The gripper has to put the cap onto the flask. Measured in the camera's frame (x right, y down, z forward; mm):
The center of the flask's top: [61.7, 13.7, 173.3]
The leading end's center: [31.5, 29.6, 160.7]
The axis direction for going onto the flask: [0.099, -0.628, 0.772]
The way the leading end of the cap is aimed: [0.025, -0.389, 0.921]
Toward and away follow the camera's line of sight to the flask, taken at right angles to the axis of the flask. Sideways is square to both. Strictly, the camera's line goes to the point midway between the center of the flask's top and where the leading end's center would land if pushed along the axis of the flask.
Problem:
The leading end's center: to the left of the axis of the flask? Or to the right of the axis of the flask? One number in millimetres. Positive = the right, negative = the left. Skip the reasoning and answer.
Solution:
-28

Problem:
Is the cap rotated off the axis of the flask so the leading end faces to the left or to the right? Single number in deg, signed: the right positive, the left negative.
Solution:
-8

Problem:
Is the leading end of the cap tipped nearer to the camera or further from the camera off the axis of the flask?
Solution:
further
